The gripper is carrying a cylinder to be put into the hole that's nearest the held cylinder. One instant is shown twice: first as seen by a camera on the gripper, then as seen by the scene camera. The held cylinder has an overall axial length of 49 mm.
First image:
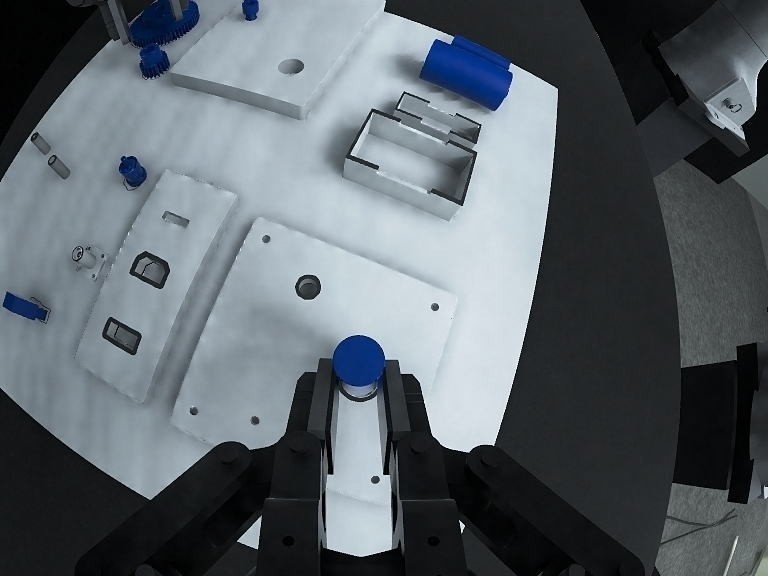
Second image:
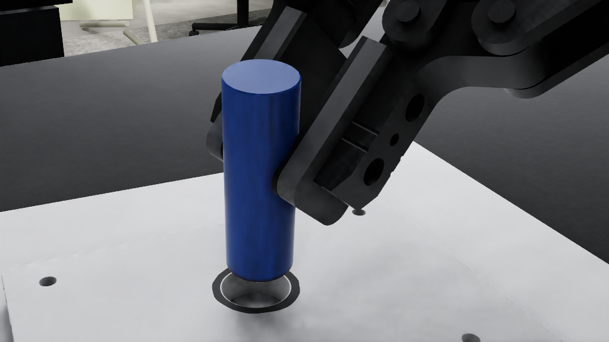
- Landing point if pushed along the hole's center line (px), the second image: (259, 290)

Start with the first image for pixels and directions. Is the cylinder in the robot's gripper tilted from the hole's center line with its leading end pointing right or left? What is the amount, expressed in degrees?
Right, 6°

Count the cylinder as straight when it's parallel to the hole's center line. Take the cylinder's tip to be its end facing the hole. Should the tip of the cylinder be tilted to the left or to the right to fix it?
The tip should be tilted to the left.
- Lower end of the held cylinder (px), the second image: (259, 260)

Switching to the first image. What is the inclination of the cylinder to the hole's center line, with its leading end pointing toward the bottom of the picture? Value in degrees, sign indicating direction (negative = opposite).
+6
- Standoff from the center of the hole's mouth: 9 mm
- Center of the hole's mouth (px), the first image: (360, 378)
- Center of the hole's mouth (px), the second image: (255, 286)

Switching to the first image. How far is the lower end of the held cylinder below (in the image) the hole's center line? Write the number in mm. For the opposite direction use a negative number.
0
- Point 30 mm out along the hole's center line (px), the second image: (256, 177)
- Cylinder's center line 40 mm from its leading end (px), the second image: (260, 115)
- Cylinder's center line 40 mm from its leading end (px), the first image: (358, 364)
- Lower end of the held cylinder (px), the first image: (358, 377)

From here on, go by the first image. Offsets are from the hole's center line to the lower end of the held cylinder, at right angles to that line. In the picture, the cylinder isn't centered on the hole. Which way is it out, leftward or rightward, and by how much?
Leftward, 2 mm

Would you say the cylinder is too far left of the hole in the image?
Yes
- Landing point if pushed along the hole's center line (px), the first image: (356, 377)

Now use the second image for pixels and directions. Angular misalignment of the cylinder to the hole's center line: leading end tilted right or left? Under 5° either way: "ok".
ok

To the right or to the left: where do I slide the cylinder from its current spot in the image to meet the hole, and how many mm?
To the left, 1 mm

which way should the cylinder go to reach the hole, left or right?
left

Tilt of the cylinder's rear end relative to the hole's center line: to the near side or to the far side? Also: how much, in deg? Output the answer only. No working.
Near side, 9°

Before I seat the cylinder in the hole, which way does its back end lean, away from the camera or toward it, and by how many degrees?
Toward the camera, by 9 degrees.
